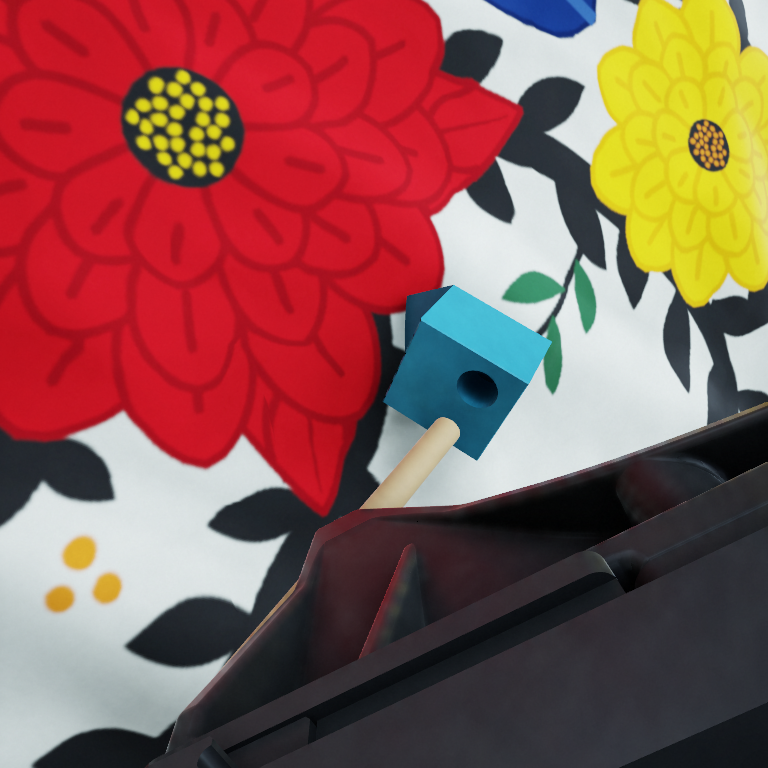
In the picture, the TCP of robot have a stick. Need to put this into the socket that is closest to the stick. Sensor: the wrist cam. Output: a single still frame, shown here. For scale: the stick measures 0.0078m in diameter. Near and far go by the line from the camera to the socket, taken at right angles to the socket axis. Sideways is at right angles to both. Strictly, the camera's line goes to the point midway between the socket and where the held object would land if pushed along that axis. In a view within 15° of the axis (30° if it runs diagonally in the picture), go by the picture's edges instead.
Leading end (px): (448, 427)
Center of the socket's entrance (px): (477, 389)
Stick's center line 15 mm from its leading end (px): (419, 462)
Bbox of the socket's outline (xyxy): [456, 370, 498, 408]
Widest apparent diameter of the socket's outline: 44 px
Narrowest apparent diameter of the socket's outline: 35 px
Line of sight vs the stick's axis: 51.4°
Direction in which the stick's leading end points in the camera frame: [0.56, -0.56, 0.61]
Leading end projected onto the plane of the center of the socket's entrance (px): (467, 399)
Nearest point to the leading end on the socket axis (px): (458, 417)
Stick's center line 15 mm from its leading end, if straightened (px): (427, 459)

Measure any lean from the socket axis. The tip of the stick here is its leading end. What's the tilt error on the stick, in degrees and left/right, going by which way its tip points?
4.6° right

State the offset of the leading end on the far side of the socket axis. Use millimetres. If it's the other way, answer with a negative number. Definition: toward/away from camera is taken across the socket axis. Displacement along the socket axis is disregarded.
4.9

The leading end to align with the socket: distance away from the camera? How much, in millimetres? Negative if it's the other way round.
-4.9

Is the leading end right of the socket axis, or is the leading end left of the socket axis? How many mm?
0.7 mm left

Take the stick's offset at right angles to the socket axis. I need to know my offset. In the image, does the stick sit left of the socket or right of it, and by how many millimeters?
Left of it, 0.7 mm

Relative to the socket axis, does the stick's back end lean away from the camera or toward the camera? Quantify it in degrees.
10.6° away

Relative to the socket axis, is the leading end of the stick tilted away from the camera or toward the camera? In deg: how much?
10.6° toward
